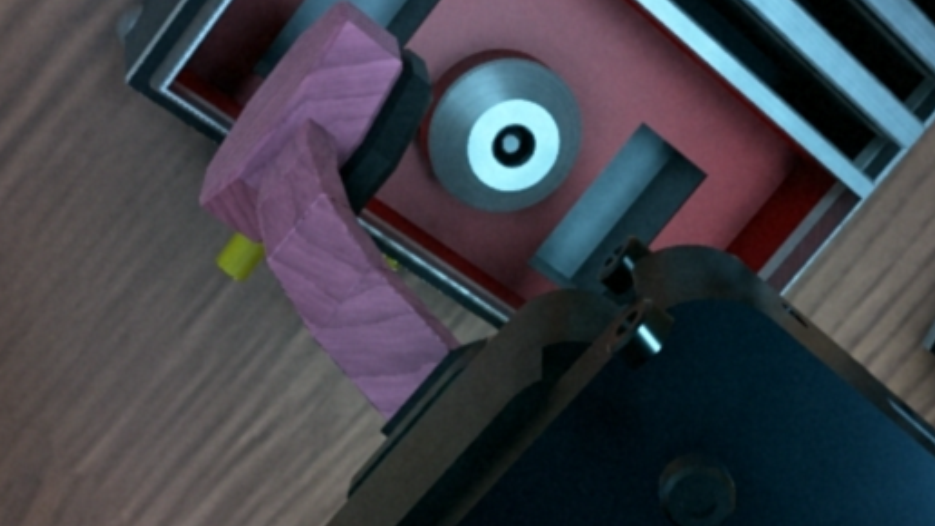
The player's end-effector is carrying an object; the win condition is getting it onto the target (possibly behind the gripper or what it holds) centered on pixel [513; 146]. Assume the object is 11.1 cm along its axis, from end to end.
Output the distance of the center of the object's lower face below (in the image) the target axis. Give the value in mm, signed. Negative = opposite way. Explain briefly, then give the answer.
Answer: Leading end at (479, 222), target at (513, 146)
Gap along the axis ≈ 26.8 mm
Pushed straight on, it lands at (452, 180)
Its miss has a component of 28.7 px down in the image
Scale that way ≈ 4.07 px/mm
Offset = 28.7 / 4.07 = 7.1 mm
=> 7.1

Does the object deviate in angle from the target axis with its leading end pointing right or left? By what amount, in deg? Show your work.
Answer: Leading end at (479, 222)
30 mm back along its center line: (495, 277)
If it were straight, that would be at (517, 277)
The difference has a component of 20.9 px left
At about 4.97 px/mm, that's 20.9 / 4.97 = 4.2 mm
Its rear end leans asin(4.2 / 30) = 8° that way, so its leading end points right
=> right, 8 degrees
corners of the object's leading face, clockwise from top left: (306, 26), (689, 322), (627, 388), (242, 108)
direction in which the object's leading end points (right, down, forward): [-0.14, -0.42, 0.90]
